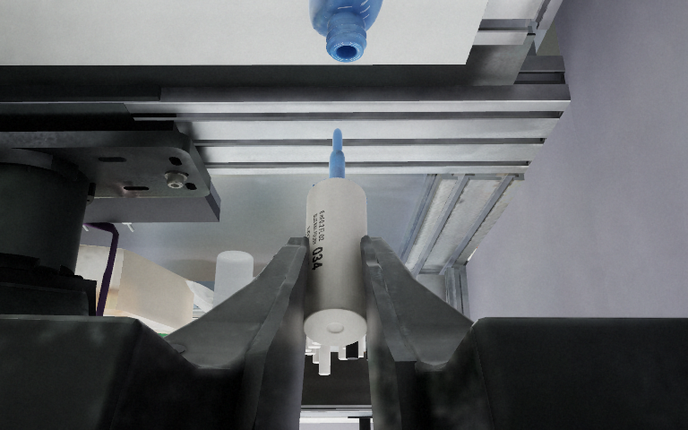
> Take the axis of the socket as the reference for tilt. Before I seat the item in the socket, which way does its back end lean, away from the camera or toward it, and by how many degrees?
Toward the camera, by 25 degrees.
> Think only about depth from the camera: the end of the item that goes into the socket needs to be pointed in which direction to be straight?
Toward the camera
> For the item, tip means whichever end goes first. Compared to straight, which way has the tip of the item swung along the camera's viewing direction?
Away from the camera
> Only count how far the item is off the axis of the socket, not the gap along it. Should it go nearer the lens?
Yes
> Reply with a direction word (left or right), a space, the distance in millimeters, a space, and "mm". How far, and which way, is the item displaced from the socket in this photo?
left 3 mm
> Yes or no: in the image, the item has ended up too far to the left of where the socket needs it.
Yes
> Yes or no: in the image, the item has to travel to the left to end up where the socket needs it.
No
